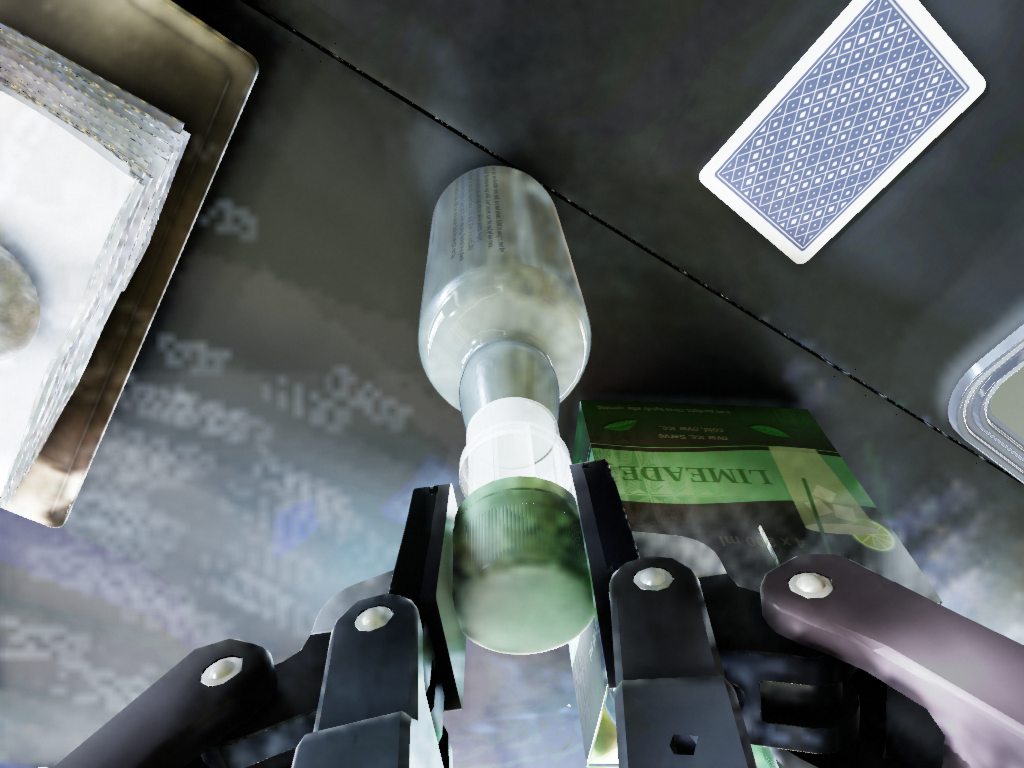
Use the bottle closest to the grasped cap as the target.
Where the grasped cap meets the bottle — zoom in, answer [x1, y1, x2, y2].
[440, 420, 700, 680]
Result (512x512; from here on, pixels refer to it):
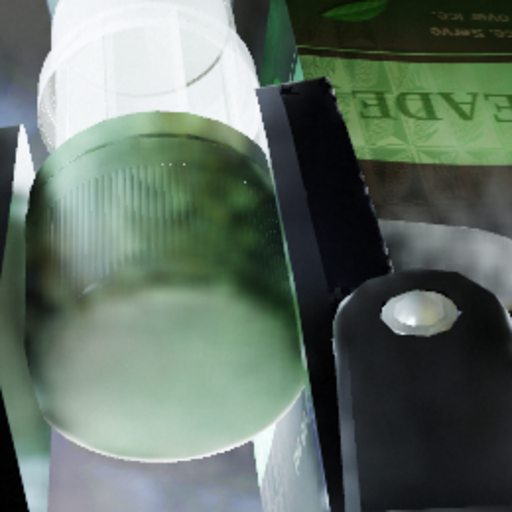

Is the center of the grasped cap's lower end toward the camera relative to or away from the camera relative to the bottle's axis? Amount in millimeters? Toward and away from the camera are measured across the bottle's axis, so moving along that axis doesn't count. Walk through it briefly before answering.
Leading end at [155, 207], bottle at [156, 183]
Gap along the axis ≈ 5.0 mm
Pushed straight on, it lands at [152, 171]
Its miss has a component of 12.8 px toward the camera
Scale that way ≈ 7.23 px/mm
Offset = 12.8 / 7.23 = 1.8 mm
Answer: toward, 1.8 mm

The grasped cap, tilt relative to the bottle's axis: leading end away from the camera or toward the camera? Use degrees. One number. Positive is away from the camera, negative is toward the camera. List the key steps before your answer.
If it were straight, the grasped cap would be seen about 45° from end-on
It's seen about 45° from end-on
Its tail end leans 45 - 45 = 0°
Answer: 0

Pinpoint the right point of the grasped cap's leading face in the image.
[284, 197]

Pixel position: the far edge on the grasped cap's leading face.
[163, 295]

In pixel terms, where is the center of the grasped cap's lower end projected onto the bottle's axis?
[159, 220]

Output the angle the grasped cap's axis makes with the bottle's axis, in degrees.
1°
